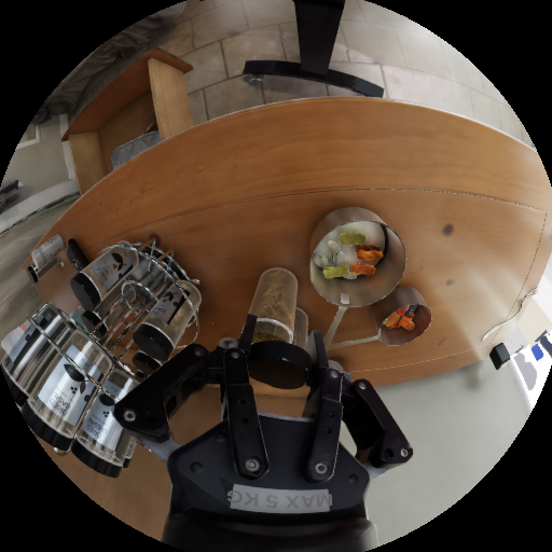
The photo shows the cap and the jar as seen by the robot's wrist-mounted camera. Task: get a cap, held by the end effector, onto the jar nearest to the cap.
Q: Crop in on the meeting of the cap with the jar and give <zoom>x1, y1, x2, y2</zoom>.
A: <zoom>210, 240, 390, 420</zoom>
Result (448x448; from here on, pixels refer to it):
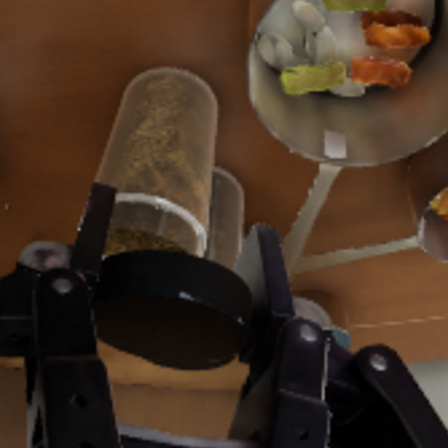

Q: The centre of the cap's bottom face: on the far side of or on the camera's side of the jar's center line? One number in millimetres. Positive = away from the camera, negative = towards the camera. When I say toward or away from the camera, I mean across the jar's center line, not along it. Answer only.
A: -16.4

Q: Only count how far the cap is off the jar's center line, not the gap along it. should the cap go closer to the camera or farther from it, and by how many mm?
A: farther from the camera, 16.4 mm

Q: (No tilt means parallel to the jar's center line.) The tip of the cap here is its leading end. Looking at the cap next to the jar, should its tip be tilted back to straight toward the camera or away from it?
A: Its tip should be tilted back away from the camera.

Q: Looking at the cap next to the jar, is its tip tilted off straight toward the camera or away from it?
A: Its tip is tilted off toward the camera.

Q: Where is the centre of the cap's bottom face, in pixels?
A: [169, 293]

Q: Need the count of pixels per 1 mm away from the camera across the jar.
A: 1.8

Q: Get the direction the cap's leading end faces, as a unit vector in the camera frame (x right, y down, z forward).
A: [0.15, -0.61, 0.77]

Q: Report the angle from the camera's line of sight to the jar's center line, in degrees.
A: 53°

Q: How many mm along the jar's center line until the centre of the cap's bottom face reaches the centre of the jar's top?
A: 28.1 mm

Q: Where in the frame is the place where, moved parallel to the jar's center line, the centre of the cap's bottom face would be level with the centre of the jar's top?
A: [181, 217]
